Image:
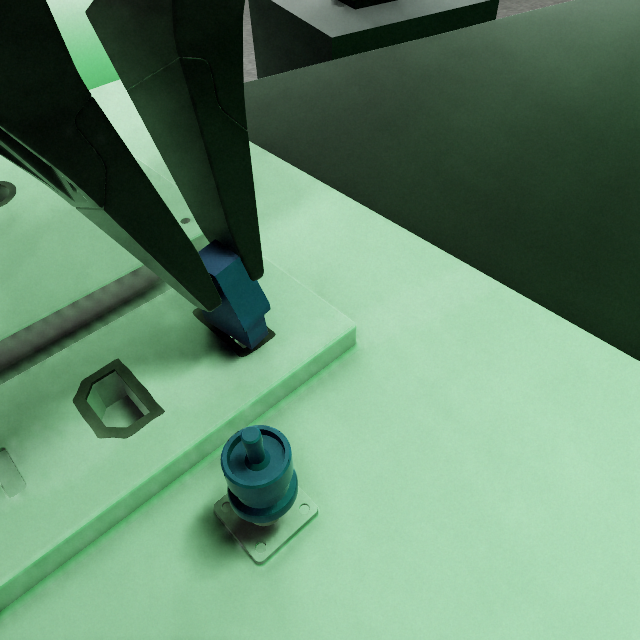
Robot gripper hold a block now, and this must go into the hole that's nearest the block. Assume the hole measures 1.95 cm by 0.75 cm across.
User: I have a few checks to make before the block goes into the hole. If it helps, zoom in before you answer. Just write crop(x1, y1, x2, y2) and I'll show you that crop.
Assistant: crop(150, 230, 350, 430)
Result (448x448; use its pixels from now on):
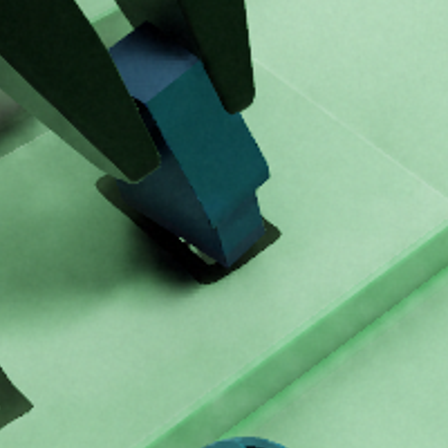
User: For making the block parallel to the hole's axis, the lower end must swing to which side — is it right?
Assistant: no
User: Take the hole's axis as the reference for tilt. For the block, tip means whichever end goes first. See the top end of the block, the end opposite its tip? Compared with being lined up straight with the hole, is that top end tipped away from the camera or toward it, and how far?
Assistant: Toward the camera, 1.9 degrees.
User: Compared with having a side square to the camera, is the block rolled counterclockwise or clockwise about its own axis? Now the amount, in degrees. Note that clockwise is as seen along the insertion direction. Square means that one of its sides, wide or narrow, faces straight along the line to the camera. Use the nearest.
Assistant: 31.9° counterclockwise
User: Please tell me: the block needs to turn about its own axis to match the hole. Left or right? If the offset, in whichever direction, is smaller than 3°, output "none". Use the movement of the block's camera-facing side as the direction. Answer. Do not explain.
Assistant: left
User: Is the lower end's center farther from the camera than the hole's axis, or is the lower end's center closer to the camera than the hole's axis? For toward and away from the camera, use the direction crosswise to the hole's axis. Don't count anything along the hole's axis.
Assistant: closer
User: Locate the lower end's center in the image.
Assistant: (193, 217)
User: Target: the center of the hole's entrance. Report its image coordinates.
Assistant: (186, 208)
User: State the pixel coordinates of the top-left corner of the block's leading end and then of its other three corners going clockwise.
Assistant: (122, 201), (161, 168), (266, 233), (228, 269)
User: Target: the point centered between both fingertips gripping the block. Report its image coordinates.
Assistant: (183, 134)
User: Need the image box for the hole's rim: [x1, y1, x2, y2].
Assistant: [117, 154, 258, 267]
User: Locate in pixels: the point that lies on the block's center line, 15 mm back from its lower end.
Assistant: (166, 131)
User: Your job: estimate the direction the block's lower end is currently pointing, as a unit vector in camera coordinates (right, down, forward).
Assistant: [0.08, 0.65, 0.76]
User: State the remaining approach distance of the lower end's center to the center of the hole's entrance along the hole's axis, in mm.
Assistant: 1.8 mm
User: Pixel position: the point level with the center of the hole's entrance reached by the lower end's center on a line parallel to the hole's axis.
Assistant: (195, 227)
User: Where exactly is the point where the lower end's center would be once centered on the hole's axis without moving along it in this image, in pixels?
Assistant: (184, 198)
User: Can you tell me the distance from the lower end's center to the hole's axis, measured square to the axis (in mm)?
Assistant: 3.5
